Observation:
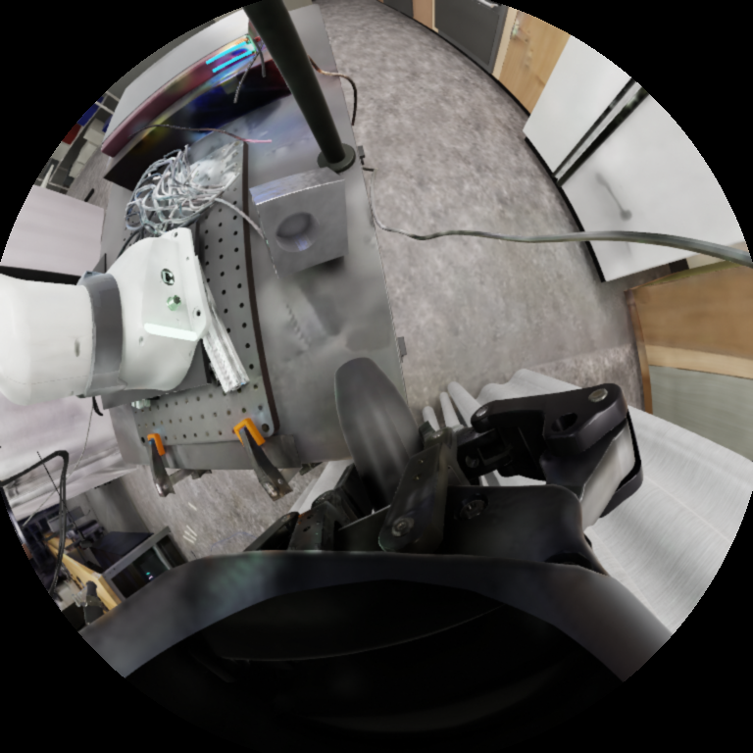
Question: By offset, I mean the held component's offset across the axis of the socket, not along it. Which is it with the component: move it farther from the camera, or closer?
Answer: Move it closer to the camera, 4.4 mm.
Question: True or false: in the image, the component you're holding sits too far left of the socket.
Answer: True
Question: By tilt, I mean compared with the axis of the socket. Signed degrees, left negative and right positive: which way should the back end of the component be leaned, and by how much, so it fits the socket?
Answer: +5°
